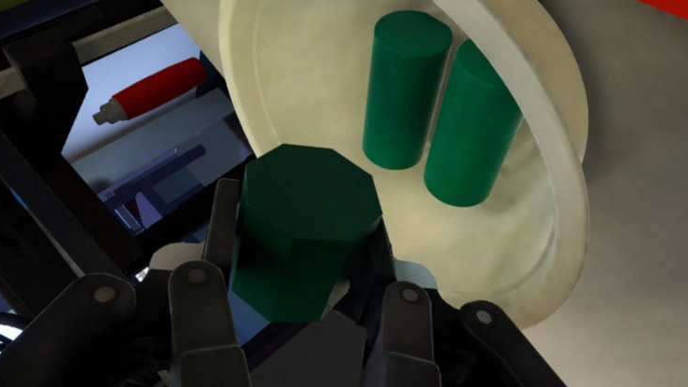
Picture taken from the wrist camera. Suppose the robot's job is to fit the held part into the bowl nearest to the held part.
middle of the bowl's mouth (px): (360,164)
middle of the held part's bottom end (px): (336,205)
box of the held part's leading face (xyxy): [303, 145, 376, 258]
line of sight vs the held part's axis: 48°
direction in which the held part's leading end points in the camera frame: [0.55, -0.46, 0.70]
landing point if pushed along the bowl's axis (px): (369,179)
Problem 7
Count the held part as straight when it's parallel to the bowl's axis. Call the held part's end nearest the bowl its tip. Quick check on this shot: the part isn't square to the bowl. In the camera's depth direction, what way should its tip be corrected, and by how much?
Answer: Toward the camera, 15°
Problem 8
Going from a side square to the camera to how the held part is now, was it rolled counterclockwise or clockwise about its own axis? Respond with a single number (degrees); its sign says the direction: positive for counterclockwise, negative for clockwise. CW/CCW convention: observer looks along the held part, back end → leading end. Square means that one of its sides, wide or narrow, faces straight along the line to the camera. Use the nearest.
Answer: +22
